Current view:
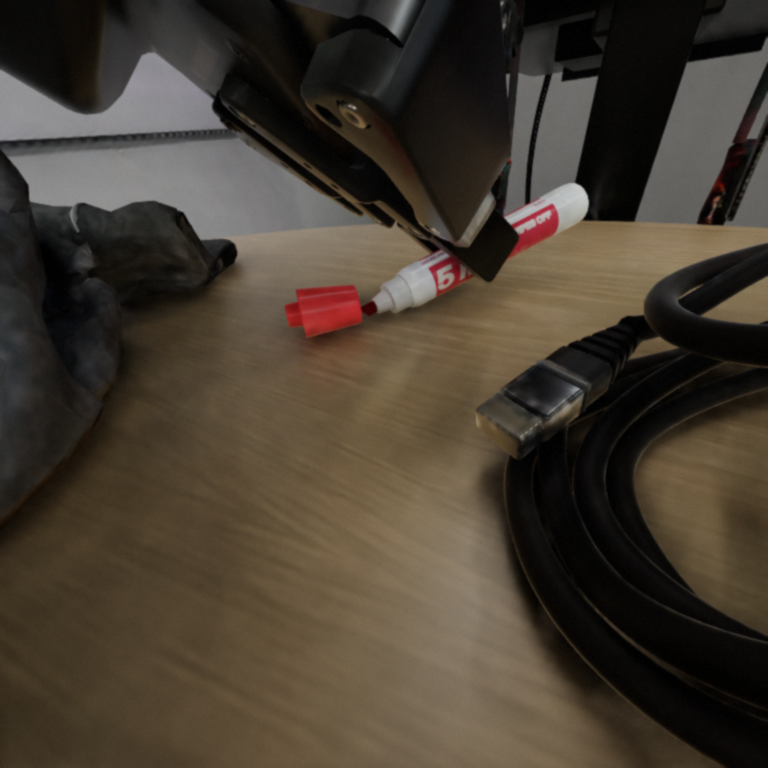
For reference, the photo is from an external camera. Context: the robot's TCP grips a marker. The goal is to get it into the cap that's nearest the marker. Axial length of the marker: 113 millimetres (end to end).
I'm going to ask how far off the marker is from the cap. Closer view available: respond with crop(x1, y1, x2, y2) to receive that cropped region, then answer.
crop(330, 270, 430, 370)
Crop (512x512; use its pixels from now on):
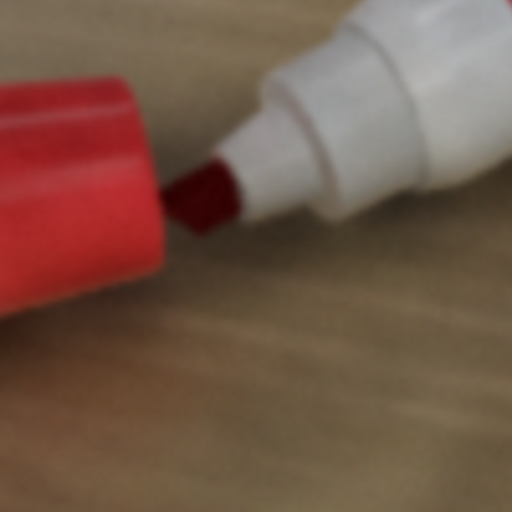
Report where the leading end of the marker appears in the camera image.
[158, 215]
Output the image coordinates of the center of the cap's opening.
[138, 175]
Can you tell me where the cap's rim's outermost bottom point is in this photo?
[156, 263]
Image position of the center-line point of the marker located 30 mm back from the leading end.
[474, 49]
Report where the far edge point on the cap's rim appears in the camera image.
[125, 178]
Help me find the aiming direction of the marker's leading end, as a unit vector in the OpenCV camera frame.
[-0.85, 0.49, -0.17]
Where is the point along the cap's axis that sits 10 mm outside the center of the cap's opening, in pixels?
[260, 151]
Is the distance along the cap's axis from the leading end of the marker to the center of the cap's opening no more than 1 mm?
yes
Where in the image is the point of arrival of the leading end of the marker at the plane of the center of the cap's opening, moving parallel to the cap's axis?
[148, 217]
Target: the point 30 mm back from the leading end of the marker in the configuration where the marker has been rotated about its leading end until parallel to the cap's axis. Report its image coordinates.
[511, 145]
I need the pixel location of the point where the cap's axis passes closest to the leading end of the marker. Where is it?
[148, 173]
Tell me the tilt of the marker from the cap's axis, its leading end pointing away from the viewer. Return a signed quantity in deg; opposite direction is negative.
-3
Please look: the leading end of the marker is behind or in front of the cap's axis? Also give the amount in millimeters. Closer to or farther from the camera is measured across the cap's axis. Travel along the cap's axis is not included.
Can't tell exactly from this view: somewhere between 4 mm in front and 7 mm behind. A closer look or another angle would help.
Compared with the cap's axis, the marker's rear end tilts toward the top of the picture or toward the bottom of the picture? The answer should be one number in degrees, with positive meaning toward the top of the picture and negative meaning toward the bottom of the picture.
16
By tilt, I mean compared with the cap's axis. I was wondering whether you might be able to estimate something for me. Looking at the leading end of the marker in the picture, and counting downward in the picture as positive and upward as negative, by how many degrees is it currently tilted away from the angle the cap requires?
+16°
